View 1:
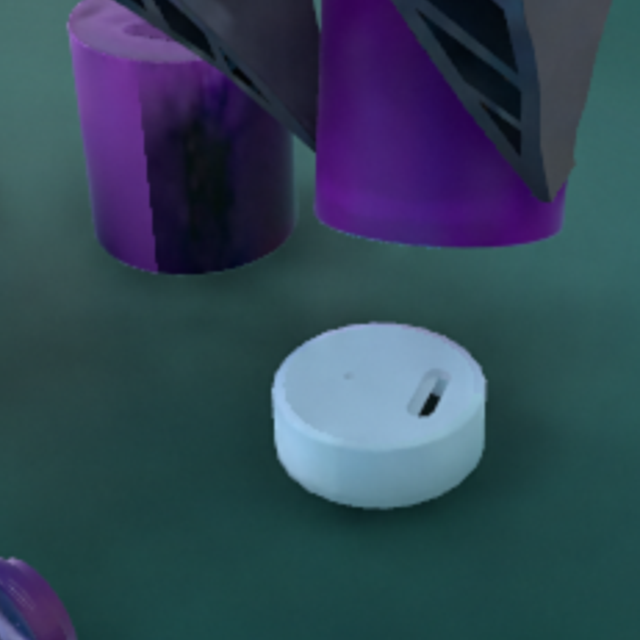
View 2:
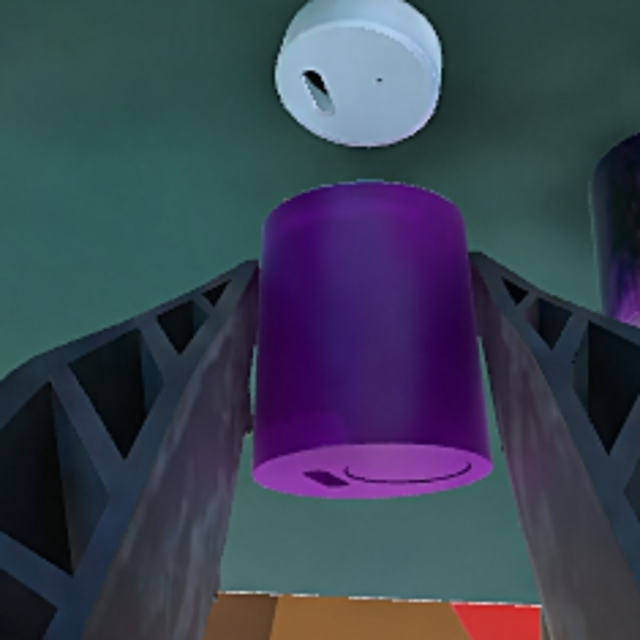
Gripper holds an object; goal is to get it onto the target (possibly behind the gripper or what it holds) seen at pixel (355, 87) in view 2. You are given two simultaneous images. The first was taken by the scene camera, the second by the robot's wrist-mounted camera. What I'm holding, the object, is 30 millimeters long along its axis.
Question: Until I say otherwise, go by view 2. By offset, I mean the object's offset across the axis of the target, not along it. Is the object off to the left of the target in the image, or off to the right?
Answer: It's off to the right.
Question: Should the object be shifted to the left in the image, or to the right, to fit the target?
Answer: It should be shifted to the left.
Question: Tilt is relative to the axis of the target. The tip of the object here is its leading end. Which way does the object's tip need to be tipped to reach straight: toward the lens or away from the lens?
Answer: Away from the lens, by 15°.
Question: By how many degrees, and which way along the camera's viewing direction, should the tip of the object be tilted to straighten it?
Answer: 15° away from the camera
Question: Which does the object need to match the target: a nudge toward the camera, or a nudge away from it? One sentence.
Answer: It needs a nudge toward the camera.
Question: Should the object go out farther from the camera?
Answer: No
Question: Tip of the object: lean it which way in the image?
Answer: Right
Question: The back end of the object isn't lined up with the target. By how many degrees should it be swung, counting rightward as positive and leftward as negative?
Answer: -11°
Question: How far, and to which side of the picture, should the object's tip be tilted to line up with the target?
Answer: 11° to the right
